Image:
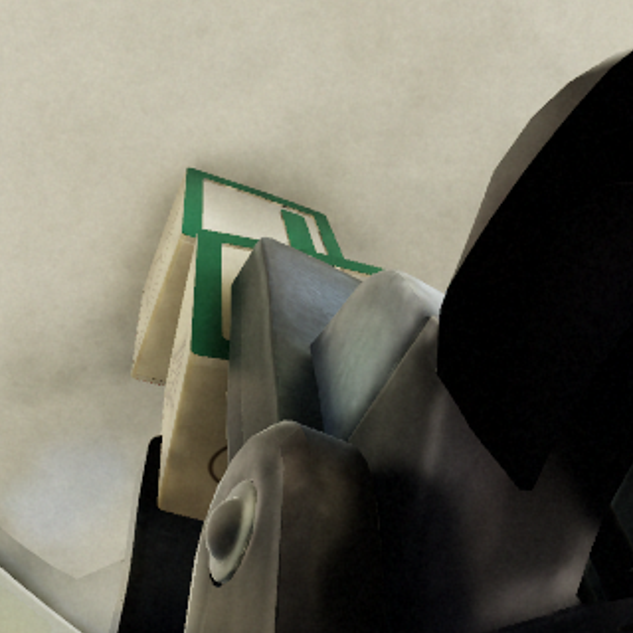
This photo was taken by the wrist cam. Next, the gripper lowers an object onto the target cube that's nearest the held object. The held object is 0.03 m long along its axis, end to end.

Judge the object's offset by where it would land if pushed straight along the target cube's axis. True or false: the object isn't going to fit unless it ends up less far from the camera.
False

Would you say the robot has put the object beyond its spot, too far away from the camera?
No

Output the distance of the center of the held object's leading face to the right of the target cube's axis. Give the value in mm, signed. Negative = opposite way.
5.5

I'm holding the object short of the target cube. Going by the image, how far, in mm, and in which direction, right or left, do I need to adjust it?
5.5 mm, left

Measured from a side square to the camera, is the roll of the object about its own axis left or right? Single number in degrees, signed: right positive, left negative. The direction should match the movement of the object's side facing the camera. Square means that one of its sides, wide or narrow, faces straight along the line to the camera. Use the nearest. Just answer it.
22

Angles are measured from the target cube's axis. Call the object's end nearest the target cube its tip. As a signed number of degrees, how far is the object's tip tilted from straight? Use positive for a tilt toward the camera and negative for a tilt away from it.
-2°

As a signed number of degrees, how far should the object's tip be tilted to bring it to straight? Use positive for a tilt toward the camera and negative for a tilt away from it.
+2°

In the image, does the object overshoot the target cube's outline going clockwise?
No.

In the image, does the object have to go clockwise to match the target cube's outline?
Yes.

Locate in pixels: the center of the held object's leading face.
x=271, y=329

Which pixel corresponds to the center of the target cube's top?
x=238, y=335

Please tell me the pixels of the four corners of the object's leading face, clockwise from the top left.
x=198, y=227, x=390, y=270, x=328, y=409, x=165, y=384

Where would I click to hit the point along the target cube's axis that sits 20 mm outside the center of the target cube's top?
x=247, y=421

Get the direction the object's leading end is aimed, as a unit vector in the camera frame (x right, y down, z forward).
[-0.06, -0.70, 0.72]

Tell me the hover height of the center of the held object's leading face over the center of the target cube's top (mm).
2.8

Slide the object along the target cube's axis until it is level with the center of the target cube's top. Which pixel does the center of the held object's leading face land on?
x=269, y=318

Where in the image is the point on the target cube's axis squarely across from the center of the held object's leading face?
x=239, y=346
